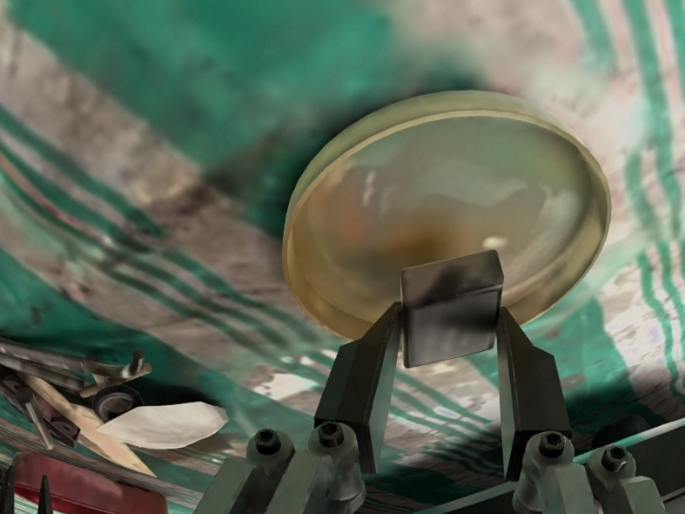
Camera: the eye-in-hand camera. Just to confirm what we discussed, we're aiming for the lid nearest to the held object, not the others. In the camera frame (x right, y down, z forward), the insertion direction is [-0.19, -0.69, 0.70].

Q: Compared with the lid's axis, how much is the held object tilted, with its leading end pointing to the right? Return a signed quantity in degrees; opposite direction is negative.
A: +3
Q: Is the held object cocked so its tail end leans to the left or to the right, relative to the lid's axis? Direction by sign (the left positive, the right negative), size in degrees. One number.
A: +3
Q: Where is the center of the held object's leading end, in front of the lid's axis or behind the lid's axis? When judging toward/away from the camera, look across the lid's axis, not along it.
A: Behind
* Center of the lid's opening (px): [455, 262]
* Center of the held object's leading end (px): [442, 295]
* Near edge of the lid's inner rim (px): [423, 122]
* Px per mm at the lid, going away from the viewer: 2.0
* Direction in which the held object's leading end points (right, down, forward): [-0.13, -0.70, 0.70]
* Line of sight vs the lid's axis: 50°
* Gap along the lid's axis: 3 mm
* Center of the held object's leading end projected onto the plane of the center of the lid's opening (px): [441, 288]
